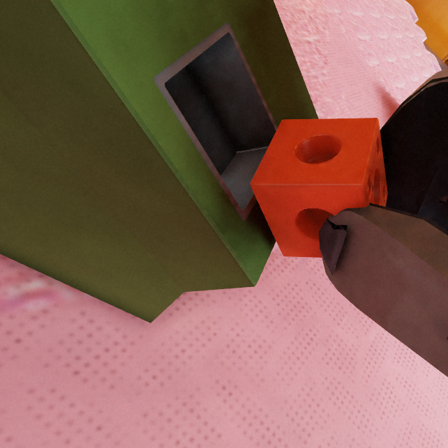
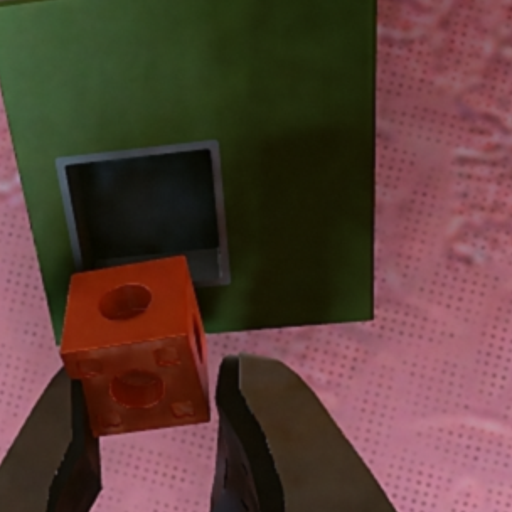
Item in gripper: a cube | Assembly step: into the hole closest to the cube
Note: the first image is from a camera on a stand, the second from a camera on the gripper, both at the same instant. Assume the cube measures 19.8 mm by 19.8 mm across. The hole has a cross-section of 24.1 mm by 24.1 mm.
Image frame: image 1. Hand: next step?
Swing the cube's tail end 8° toward the top of the picture and 4° nearer to the camera, pivoting on its leading end. Roll it 6° clockwise, as seen from its tail end. Move the cube 13.9 mm toward the top of the picture and 4.2 mm nearer to the camera. Then push it straight in.

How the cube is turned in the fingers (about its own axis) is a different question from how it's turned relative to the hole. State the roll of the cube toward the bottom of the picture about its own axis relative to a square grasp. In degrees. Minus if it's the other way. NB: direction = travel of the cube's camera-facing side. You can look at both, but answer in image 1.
9
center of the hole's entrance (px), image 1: [236, 121]
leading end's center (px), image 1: [281, 189]
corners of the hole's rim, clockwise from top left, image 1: [163, 84], [229, 31], [282, 145], [243, 212]
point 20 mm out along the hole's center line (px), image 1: [336, 101]
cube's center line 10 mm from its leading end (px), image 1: [329, 189]
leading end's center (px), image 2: [140, 307]
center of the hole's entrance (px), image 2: [145, 223]
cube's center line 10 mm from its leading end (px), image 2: [138, 346]
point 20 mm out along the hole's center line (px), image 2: [140, 280]
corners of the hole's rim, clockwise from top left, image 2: [64, 165], [210, 148], [222, 278], [87, 290]
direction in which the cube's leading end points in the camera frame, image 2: [0.05, -0.62, 0.78]
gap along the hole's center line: 3.7 mm
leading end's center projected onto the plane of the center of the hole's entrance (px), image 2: [141, 296]
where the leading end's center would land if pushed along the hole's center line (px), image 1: [265, 191]

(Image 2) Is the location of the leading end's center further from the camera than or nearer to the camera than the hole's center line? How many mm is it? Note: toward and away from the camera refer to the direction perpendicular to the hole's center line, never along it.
14.5 mm further

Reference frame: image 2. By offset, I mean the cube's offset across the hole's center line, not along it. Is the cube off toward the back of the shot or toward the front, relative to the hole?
Toward the back
